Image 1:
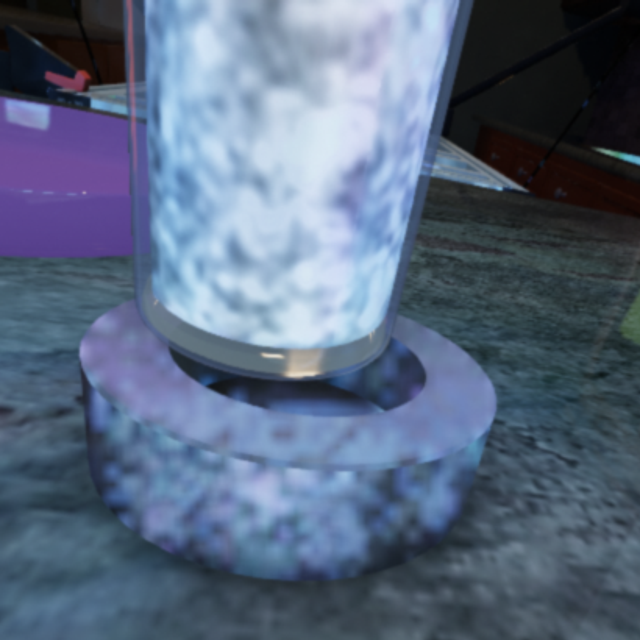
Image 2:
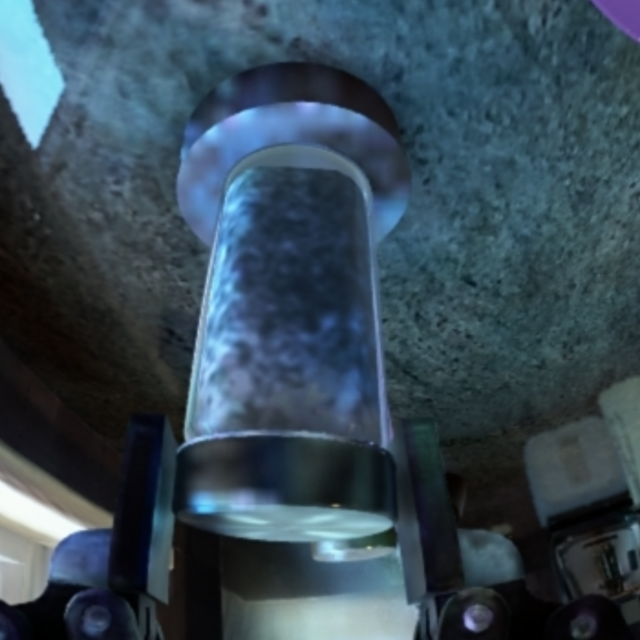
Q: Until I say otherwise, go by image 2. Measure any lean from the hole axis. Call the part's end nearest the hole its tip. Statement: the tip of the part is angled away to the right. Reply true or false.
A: true
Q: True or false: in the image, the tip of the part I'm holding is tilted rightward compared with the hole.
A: True
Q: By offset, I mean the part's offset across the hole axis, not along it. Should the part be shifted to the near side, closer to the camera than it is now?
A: No
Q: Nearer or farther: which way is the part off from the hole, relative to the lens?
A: Nearer
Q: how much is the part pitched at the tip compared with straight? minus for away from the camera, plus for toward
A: +2°
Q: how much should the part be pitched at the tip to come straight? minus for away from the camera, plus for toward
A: -2°
